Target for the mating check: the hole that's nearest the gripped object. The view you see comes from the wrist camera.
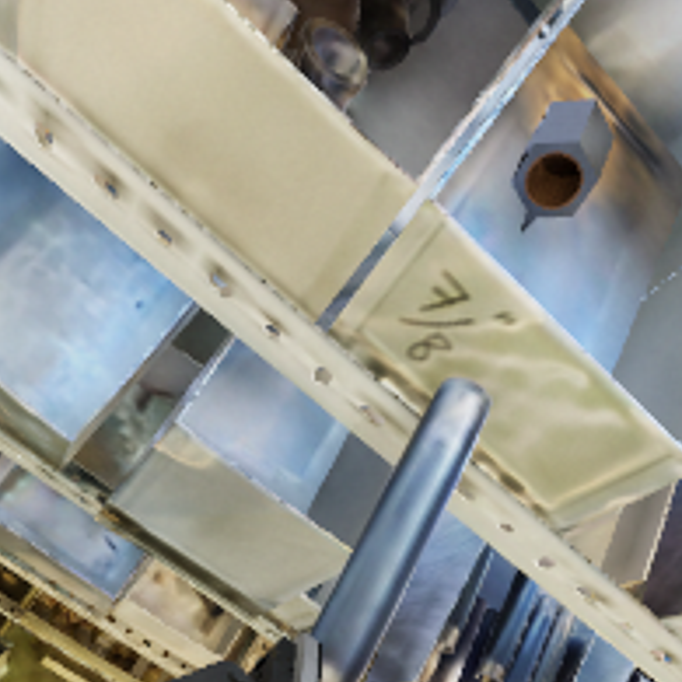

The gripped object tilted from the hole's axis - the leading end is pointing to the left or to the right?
right
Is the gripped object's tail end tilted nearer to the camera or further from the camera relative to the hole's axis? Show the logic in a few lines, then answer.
If it were straight, the gripped object would be seen about 46° from end-on
It's seen about 55° from end-on
Its tail end leans 55 - 46 = 9° further from the camera, so its leading end points nearer to the camera
Answer: further
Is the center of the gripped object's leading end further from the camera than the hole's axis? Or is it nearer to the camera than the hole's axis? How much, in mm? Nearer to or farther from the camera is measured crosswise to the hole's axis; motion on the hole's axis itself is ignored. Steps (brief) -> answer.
Leading end at [465, 396], hole at [553, 181]
Gap along the axis ≈ 139.8 mm
Pushed straight in, it lands at [557, 169]
Its miss has a component of 13.4 px nearer to the camera
Scale that way ≈ 2.39 px/mm
Offset = 13.4 / 2.39 = 5.6 mm
Answer: 5.6 mm nearer
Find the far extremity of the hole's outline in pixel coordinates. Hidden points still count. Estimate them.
[543, 205]
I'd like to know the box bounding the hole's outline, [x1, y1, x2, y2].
[527, 155, 580, 206]
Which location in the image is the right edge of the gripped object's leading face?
[491, 407]
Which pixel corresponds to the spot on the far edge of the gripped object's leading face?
[459, 412]
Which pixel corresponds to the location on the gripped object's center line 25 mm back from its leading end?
[437, 452]
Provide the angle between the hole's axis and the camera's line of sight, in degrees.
31
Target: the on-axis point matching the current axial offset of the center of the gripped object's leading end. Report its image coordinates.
[462, 407]
